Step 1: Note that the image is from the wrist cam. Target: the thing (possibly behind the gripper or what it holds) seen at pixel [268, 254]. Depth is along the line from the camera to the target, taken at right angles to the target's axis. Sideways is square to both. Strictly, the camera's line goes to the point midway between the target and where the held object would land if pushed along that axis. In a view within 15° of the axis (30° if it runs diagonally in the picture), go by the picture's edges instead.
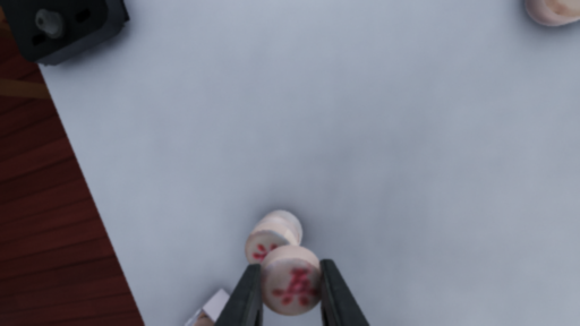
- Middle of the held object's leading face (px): (290, 271)
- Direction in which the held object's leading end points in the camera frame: [0.00, -0.18, 0.98]
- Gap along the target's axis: 15 mm
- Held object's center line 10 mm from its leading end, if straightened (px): (285, 288)
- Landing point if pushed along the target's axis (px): (296, 252)
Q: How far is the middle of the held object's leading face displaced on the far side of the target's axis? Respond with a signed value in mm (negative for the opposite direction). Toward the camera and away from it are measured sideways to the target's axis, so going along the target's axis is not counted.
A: -7
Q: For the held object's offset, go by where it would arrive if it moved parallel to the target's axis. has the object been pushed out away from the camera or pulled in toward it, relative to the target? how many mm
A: pulled in toward the camera, 7 mm
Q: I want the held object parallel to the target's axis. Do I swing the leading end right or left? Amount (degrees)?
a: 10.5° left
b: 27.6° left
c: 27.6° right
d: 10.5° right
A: d
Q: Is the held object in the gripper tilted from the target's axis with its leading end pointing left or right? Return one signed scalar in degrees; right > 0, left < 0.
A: -10.5
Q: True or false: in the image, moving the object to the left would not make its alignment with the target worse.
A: True
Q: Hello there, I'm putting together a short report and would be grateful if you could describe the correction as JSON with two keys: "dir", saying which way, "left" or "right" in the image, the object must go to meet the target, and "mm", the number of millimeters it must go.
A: {"dir": "left", "mm": 12}
